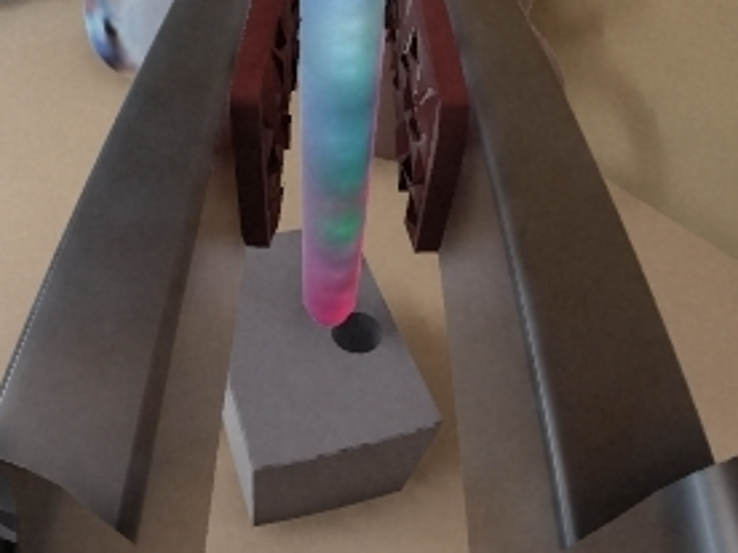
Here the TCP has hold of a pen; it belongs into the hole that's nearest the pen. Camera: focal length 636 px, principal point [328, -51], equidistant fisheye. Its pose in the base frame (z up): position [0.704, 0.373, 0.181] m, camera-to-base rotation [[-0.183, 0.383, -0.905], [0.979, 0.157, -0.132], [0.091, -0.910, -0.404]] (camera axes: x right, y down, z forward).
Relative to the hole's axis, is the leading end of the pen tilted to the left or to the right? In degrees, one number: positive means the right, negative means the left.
2.5
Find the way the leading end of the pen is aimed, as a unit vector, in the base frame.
[-0.16, 0.04, -0.99]
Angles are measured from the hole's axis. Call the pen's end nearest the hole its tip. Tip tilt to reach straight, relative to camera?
8.9° toward the camera.
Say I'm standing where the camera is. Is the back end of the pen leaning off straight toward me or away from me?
Toward
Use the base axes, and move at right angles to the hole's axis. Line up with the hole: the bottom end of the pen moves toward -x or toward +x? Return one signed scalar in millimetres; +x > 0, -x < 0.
-1
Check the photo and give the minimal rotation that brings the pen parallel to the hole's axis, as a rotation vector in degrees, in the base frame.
[-2, -9, 0]
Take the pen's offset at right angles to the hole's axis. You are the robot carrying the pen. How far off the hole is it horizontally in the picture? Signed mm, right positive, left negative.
-7 mm
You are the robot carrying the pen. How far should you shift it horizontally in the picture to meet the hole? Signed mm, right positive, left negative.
+7 mm
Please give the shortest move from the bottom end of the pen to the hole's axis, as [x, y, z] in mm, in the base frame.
[-1.1, 7.1, 0.0]
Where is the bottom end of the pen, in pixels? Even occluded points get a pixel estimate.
[329, 311]
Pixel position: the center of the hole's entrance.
[357, 332]
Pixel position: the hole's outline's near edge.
[353, 353]
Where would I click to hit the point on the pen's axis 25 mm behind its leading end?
[331, 256]
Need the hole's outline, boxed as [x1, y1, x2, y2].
[331, 312, 382, 353]
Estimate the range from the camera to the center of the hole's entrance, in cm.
15.4 cm
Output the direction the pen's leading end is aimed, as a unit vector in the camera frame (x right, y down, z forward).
[-0.02, 0.85, 0.53]
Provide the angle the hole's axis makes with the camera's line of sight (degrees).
32.4
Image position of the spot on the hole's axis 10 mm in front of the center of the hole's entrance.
[362, 309]
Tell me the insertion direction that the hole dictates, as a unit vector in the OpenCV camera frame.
[-0.09, 0.91, 0.40]
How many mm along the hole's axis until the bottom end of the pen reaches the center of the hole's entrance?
8 mm
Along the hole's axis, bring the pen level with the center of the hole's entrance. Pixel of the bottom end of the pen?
[325, 330]
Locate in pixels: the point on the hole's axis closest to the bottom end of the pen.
[361, 313]
